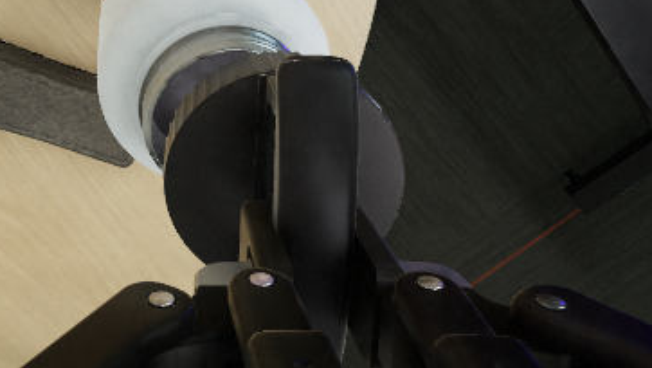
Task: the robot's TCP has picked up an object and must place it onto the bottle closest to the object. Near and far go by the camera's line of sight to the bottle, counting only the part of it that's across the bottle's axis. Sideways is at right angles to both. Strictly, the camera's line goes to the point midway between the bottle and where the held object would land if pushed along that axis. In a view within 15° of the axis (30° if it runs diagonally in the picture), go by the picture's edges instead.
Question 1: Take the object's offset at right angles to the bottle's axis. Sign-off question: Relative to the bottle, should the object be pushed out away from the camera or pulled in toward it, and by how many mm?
In toward the camera, 4.8 mm
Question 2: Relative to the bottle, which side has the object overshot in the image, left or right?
Right
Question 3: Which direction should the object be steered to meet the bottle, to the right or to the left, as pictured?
It should be steered to the left.
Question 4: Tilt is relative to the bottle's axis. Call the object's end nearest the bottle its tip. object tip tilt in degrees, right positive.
2
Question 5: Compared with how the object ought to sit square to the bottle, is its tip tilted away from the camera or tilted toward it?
Away from the camera
